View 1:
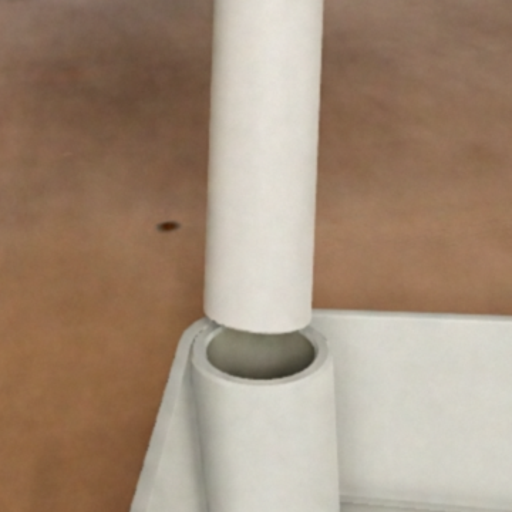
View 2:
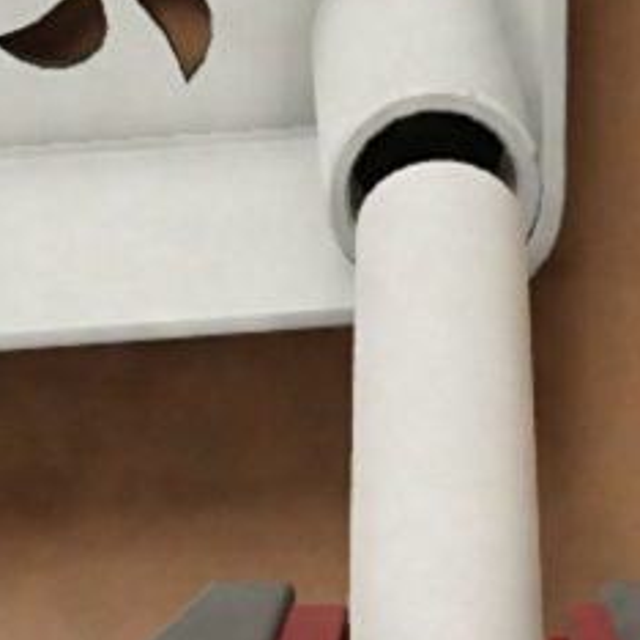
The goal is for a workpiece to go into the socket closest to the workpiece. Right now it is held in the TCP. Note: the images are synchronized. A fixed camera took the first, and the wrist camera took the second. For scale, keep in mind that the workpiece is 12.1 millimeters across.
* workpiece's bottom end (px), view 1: [256, 315]
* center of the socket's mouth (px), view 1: [259, 347]
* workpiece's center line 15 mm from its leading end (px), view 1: [261, 187]
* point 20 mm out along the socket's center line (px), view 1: [248, 185]
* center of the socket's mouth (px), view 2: [434, 197]
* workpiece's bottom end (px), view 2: [441, 230]
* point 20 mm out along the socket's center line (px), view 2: [459, 348]
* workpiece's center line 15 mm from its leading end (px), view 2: [442, 381]
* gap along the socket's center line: 0.0038 m
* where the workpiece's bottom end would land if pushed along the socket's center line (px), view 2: [436, 203]
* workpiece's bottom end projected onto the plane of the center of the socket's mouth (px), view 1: [258, 345]
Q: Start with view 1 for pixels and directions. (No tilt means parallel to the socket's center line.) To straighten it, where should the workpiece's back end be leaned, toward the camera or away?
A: It should be leaned toward the camera.
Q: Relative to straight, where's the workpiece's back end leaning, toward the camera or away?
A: It's leaning away from the camera.
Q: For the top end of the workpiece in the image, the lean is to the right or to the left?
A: right
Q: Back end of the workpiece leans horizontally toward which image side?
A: Right
